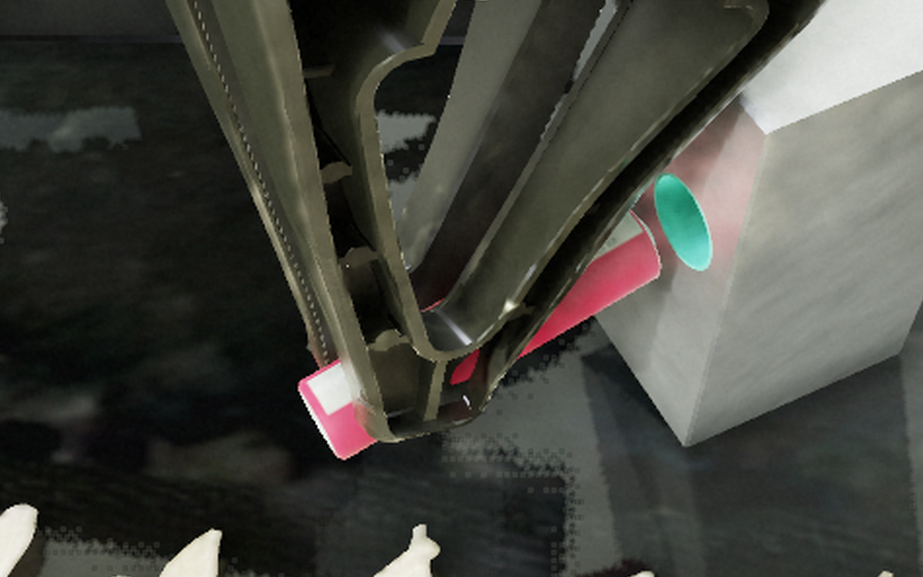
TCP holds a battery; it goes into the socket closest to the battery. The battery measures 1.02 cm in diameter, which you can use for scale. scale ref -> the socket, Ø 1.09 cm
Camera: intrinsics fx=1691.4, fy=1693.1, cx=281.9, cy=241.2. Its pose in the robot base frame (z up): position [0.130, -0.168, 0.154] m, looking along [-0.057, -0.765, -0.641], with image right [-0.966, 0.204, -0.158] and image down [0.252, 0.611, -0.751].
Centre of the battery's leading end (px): (645, 232)
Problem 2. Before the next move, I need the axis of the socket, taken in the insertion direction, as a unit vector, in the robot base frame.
[-0.98, -0.18, 0.00]
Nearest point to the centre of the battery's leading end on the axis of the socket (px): (668, 227)
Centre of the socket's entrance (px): (682, 221)
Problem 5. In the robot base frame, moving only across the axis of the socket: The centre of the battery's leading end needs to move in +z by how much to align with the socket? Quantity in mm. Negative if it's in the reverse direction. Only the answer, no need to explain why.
4.3
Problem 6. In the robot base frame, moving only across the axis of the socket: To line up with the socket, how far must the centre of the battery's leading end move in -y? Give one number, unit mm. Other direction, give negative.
-4.8
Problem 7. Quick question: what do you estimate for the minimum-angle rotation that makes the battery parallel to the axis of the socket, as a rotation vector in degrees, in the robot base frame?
[2, -10, -1]
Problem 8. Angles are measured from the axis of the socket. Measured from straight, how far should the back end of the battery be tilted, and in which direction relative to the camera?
7°, toward the camera
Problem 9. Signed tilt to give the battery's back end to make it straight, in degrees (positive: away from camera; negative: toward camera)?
-7°
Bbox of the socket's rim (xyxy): [656, 176, 709, 266]
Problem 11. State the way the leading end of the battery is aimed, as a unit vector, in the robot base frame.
[-0.97, -0.19, 0.17]
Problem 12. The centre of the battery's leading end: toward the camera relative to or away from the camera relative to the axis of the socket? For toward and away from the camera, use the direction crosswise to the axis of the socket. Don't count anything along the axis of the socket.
Away
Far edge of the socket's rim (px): (664, 229)
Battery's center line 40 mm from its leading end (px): (350, 404)
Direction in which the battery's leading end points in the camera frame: [0.87, -0.49, 0.09]
